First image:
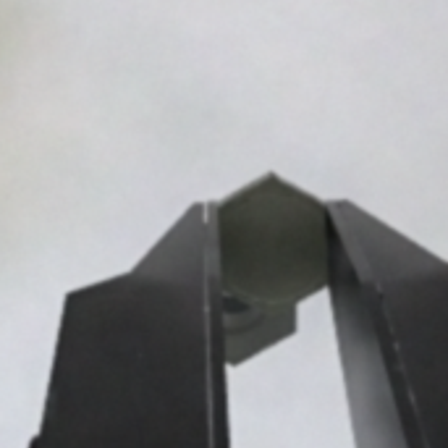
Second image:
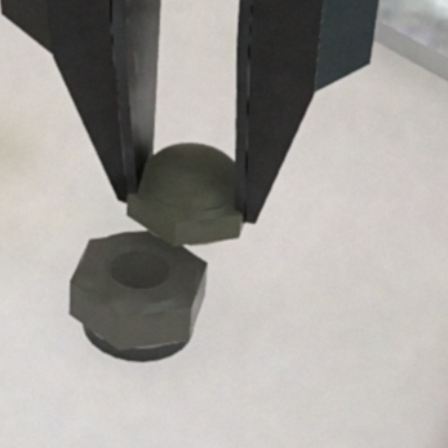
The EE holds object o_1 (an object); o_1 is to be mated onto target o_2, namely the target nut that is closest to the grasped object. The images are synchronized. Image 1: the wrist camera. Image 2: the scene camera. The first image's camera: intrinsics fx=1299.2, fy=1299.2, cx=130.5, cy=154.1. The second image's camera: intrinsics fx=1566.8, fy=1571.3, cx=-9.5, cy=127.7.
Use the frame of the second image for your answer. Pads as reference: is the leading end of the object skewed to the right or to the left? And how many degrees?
0 deg

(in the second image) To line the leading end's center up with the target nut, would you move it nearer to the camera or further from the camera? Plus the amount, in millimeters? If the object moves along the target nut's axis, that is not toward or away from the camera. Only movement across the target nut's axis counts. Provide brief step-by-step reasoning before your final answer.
The second image: leading end at [189, 213], target nut at [140, 265]
The first image: leading end at [269, 239], target nut at [234, 298]
Let g be the gap along the axis, d the offset away from the second image's camera, and s the offset to the right in the second image
s ≈ 5.1 mm
In the second image it looks 6.3 mm out along the axis: 0.78 g + 0.63 d - 0.01 s = 6.3
In the first image it looks -5.9 mm out along the axis: 0.26 g - 0.96 d - 0.1 s = -5.9
Solving: g = 3.0 mm, d = 6.4 mm
=> nearer, 6.4 mm
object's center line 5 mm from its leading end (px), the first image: [272, 249]
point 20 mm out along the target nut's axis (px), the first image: [240, 354]
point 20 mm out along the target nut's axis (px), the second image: [148, 117]
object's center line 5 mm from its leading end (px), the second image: [192, 177]
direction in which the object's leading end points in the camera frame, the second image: [0.01, 0.83, 0.56]
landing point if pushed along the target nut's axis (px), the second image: [187, 234]
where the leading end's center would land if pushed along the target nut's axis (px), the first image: [268, 233]
